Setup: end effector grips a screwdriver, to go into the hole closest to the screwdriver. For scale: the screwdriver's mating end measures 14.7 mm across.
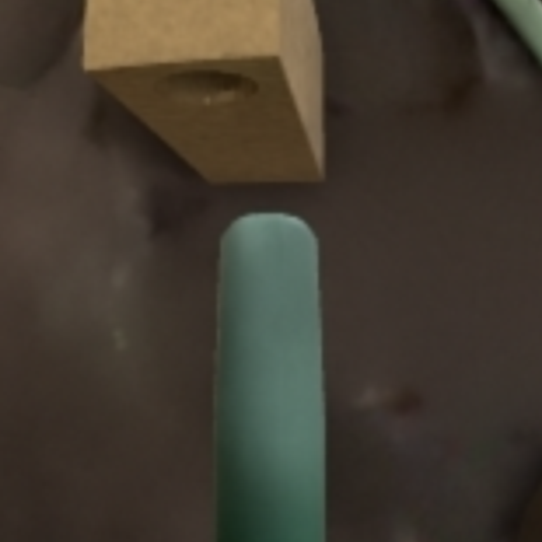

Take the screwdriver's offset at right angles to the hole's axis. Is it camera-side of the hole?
Yes.
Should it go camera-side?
No.
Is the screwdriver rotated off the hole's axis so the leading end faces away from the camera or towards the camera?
Away
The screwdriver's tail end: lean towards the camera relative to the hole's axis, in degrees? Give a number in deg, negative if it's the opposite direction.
7.9
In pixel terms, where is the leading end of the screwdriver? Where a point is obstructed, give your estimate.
(268, 217)
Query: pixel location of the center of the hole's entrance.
(205, 87)
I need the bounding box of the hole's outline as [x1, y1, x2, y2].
[151, 70, 259, 103]
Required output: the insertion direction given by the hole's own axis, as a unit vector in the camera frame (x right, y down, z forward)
[0.01, -0.99, -0.15]
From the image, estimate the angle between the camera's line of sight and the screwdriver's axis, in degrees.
73.3°
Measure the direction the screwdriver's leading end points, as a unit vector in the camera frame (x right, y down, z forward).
[0.01, -1.00, -0.02]
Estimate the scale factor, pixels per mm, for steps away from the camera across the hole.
1.9
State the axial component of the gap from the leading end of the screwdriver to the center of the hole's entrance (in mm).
22 mm
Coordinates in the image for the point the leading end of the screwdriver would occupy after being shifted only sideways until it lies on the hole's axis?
(203, 222)
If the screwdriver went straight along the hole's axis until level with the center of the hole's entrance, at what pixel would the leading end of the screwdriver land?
(268, 77)
